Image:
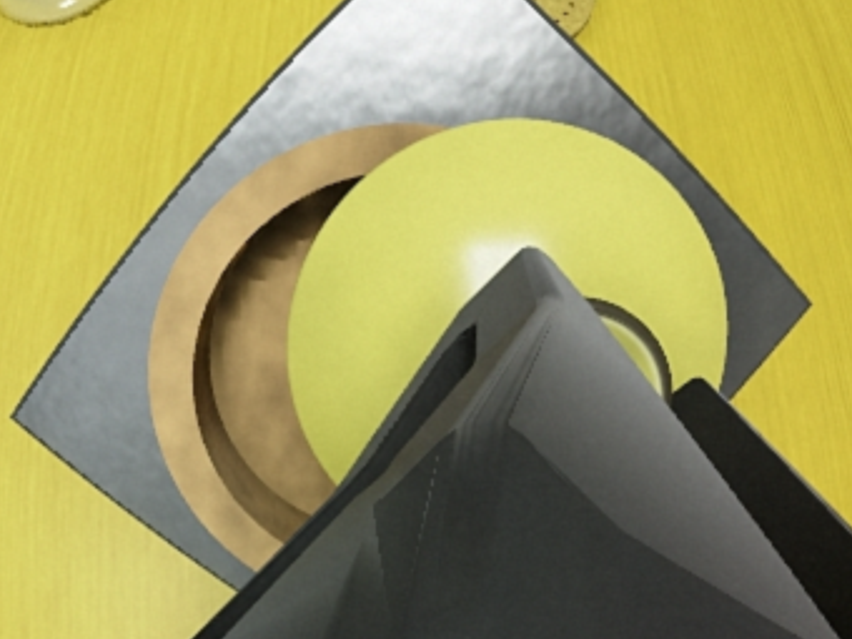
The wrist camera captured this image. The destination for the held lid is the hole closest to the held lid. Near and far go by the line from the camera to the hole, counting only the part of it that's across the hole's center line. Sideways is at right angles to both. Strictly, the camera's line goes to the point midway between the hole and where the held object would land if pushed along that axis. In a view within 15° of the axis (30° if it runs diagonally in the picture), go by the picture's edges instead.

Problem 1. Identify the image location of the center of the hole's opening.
x=405, y=387
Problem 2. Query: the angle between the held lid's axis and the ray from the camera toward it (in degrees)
18.0
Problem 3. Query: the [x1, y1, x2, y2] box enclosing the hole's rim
[193, 171, 608, 575]
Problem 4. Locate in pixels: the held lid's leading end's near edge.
x=401, y=150
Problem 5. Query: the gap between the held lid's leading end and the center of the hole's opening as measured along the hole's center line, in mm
12.6
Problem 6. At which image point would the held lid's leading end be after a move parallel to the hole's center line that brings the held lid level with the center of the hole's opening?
x=502, y=334
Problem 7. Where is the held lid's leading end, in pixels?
x=517, y=350
